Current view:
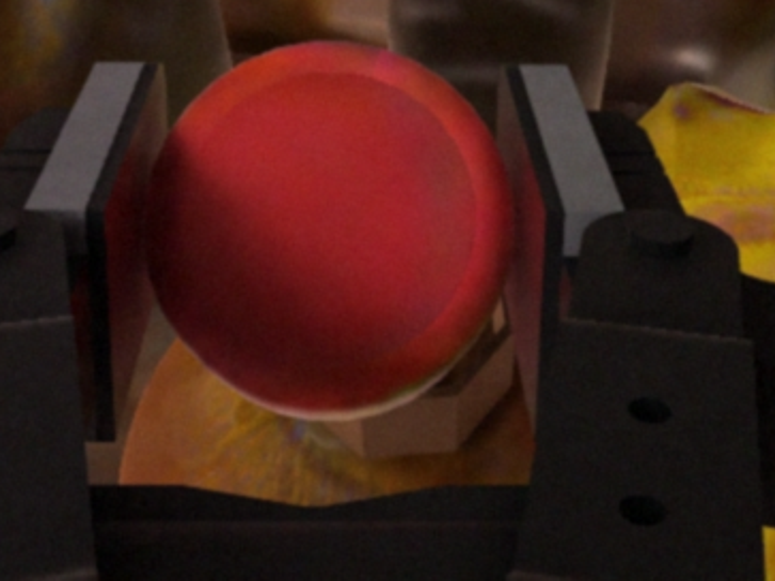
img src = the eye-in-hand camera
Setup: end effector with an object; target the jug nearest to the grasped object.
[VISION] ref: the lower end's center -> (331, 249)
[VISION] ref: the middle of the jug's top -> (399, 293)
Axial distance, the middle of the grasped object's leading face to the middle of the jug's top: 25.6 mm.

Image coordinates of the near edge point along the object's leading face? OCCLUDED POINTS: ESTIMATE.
(341, 421)

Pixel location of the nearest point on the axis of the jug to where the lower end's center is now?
(394, 182)

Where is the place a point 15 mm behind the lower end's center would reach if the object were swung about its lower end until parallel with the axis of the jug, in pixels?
(322, 173)

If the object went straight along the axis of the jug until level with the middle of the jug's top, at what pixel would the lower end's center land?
(343, 355)

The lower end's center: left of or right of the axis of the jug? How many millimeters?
7.5 mm left

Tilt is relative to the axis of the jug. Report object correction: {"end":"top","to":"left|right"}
{"end":"top","to":"left"}

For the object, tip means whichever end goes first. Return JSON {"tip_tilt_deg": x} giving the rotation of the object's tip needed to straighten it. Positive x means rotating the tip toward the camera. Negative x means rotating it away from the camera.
{"tip_tilt_deg": 22}

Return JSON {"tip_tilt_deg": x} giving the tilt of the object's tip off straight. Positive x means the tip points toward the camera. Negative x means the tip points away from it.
{"tip_tilt_deg": -22}

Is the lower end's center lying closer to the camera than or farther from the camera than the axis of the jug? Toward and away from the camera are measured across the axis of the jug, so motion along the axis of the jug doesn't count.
Closer

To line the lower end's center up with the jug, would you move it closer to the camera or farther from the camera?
Farther
